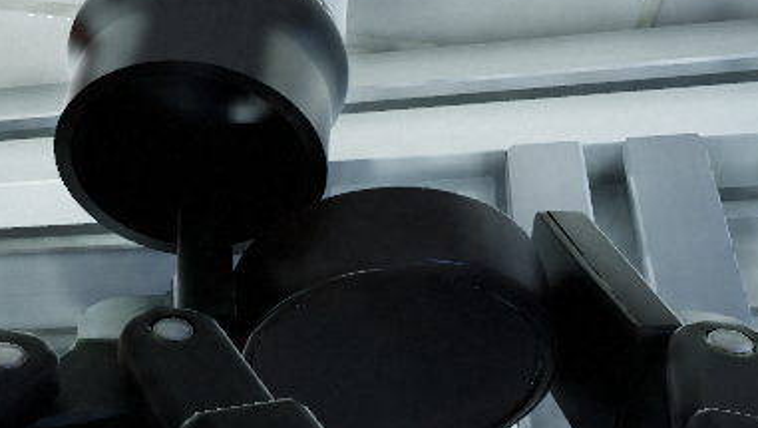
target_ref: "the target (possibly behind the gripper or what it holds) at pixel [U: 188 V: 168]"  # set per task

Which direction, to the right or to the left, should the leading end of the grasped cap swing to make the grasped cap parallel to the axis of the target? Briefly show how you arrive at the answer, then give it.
Leading end at (383, 296)
10 mm back along its center line: (390, 351)
If it were straight, that would be at (382, 352)
The difference has a component of 7.3 px to the right
At about 7.34 px/mm, that's 7.3 / 7.34 = 1.0 mm
Its back end leans asin(1.0 / 10) = 6° that way, so its leading end points to the left
Answer: Right
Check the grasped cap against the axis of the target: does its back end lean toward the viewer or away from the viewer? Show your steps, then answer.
Leading end at (383, 296)
10 mm back along its center line: (390, 351)
If it were straight, that would be at (382, 352)
The difference has a component of 1.9 px toward the viewer
At about 4.29 px/mm, that's 1.9 / 4.29 = 0.4 mm
Its back end leans asin(0.4 / 10) = 2° that way, so its leading end points away from the viewer
Answer: Toward
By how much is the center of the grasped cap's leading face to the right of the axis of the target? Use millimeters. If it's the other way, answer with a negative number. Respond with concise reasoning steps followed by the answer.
Leading end at (383, 296), target at (188, 168)
Gap along the axis ≈ 9.6 mm
Pushed straight on, it lands at (383, 246)
Its miss has a component of 201.2 px to the right
Scale that way ≈ 6.8 px/mm
Offset = 201.2 / 6.8 = 29.6 mm
Answer: +29.6
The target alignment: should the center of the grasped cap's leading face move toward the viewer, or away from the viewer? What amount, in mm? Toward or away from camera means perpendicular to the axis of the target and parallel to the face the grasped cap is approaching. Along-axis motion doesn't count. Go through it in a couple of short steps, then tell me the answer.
Leading end at (383, 296), target at (188, 168)
Gap along the axis ≈ 9.6 mm
Pushed straight on, it lands at (383, 246)
Its miss has a component of 61.3 px away from the viewer
Scale that way ≈ 4.59 px/mm
Offset = 61.3 / 4.59 = 13.4 mm
Answer: 13.4 mm toward
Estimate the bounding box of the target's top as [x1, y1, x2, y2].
[54, 61, 327, 257]
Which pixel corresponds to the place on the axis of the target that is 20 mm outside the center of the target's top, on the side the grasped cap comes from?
(169, 274)
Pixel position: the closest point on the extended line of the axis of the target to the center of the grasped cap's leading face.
(179, 217)
